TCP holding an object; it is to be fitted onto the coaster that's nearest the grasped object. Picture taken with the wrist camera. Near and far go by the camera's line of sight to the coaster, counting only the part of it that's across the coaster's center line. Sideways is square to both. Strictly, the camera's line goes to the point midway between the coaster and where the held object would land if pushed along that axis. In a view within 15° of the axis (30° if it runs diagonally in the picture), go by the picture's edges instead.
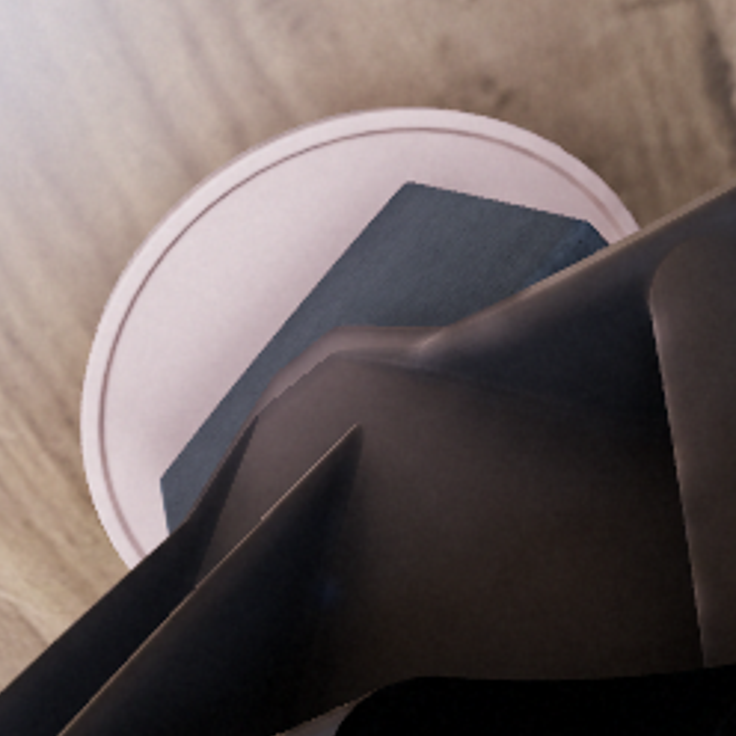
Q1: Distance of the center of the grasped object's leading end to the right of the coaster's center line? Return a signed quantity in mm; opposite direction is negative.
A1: 0
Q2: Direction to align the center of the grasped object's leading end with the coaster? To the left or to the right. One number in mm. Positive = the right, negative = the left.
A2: 0
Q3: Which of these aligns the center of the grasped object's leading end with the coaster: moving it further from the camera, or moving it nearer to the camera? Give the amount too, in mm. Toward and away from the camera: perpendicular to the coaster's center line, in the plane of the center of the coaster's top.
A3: Further, 1 mm
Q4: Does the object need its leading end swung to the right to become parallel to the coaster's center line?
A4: Yes
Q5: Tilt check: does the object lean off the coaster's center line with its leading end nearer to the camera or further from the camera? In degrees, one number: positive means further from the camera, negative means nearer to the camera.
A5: 9
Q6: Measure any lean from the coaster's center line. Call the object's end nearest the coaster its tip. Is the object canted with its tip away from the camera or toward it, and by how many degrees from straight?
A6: Tip away from the camera, 9°
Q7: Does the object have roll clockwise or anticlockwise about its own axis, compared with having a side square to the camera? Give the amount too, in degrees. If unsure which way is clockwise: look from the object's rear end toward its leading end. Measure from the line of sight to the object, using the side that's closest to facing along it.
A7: Anticlockwise, 7°
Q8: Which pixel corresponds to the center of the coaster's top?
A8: [397, 420]
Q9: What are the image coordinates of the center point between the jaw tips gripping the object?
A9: [459, 472]
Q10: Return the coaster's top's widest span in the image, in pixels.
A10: 577 px
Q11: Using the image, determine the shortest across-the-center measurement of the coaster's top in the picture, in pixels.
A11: 490 px
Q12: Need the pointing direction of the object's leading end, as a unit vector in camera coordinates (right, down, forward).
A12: [-0.38, -0.32, 0.87]
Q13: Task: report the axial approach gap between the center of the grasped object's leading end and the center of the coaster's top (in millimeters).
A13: 7 mm
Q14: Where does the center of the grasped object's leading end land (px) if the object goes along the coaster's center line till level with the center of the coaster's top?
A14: [397, 415]
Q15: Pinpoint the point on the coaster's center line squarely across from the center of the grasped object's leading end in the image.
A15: [412, 443]
